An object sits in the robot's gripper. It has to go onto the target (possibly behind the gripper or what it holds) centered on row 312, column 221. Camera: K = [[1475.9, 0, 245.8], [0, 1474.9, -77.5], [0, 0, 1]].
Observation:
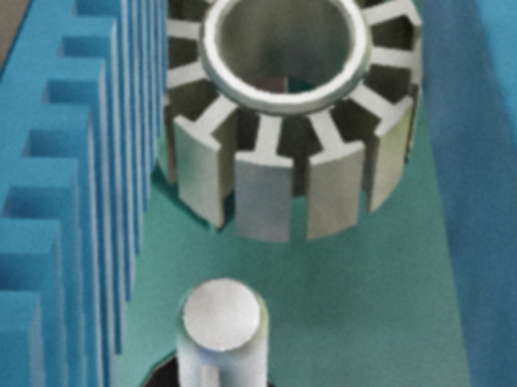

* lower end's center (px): [282, 130]
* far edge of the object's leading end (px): [280, 25]
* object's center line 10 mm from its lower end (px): [284, 47]
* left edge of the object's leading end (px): [153, 130]
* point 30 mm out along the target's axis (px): [215, 100]
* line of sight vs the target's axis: 26 deg
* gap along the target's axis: 23.2 mm
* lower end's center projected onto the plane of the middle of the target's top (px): [276, 289]

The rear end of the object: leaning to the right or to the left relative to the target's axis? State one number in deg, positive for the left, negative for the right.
0

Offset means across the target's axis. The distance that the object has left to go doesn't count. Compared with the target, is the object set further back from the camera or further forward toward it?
Further back

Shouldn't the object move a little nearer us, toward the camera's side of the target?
Yes

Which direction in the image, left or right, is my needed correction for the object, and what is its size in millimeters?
Left, 4.4 mm

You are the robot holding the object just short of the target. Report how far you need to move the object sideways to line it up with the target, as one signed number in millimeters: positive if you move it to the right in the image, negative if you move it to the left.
-4.4 mm

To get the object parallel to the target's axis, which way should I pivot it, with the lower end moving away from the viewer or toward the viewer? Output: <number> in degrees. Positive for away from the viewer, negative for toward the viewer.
-1
